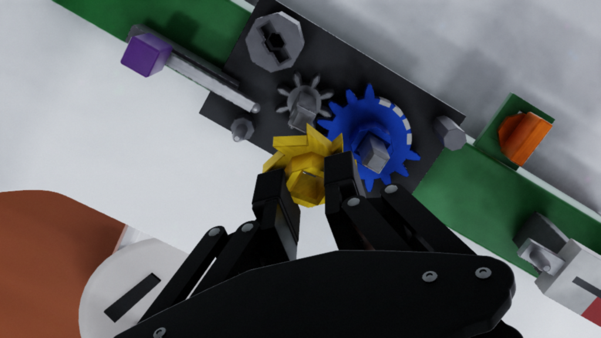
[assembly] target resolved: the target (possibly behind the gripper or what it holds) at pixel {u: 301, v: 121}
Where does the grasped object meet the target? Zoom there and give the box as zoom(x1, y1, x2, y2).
zoom(220, 80, 380, 240)
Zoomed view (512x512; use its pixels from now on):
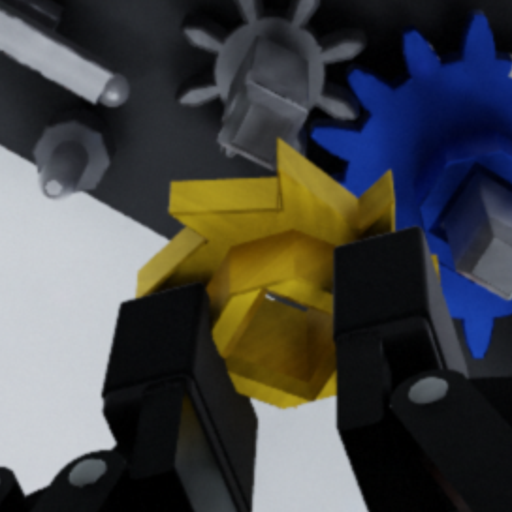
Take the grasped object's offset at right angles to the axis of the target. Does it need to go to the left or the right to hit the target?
left
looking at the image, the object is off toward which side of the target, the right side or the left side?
the right side
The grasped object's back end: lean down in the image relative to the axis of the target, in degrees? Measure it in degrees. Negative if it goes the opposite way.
19.4
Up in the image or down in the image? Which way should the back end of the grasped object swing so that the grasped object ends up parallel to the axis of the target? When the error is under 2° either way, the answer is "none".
up
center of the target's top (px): (261, 132)
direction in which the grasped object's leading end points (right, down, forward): [0.00, -0.61, 0.79]
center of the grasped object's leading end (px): (287, 261)
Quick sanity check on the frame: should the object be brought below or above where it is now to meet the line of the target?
Above
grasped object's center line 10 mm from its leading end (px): (288, 321)
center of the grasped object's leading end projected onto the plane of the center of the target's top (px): (289, 211)
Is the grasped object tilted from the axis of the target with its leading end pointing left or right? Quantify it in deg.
1.8° left
